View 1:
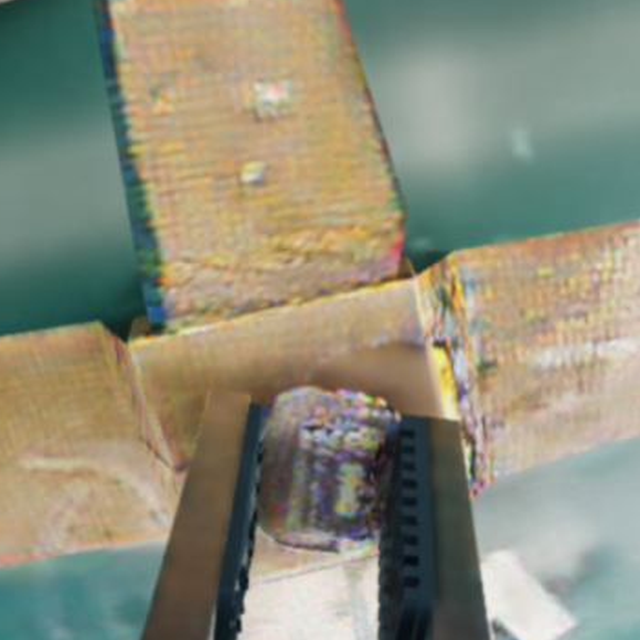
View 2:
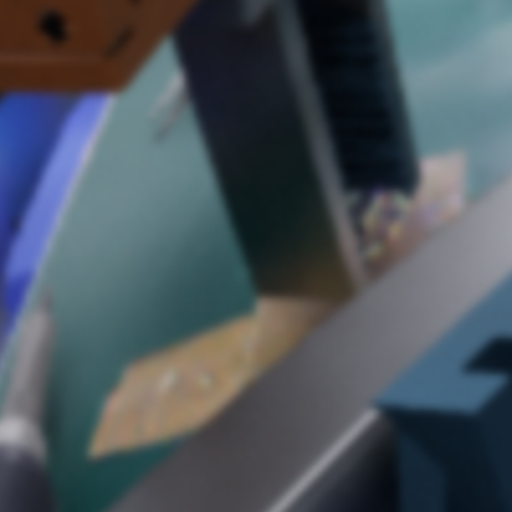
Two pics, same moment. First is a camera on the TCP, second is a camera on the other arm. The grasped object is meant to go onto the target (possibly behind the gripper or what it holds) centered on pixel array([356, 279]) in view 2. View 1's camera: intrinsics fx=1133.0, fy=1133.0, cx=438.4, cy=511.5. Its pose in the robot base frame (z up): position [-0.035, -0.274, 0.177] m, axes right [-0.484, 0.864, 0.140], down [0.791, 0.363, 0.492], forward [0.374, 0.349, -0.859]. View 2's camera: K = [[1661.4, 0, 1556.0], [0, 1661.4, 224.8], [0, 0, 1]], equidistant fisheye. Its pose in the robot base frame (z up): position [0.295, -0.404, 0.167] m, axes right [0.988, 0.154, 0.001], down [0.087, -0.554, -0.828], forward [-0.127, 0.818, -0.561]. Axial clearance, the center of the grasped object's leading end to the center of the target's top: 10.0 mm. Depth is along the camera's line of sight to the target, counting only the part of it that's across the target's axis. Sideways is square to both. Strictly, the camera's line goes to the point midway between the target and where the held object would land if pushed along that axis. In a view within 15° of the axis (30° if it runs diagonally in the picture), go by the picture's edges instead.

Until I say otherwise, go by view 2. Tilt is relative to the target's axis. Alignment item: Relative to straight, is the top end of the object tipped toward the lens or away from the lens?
The top end is tipped 5° toward the lens.
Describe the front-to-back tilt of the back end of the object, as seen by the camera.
Leaning toward the camera
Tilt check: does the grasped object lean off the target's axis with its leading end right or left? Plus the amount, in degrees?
0°
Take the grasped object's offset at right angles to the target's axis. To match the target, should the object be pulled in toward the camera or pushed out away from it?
Pulled in
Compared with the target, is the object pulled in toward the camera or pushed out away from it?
Pushed out
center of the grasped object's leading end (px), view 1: (327, 472)
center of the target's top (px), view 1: (309, 446)
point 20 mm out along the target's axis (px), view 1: (315, 506)
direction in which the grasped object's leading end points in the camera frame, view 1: [-0.06, -0.53, 0.84]
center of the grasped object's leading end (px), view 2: (339, 230)
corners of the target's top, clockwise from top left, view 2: (265, 256), (467, 187), (462, 305), (238, 382)
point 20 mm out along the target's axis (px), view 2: (320, 192)
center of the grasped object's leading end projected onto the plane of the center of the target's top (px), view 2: (358, 273)
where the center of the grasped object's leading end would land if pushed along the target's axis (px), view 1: (324, 443)
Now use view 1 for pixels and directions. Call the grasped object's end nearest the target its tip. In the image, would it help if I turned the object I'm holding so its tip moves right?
No
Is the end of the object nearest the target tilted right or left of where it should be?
right
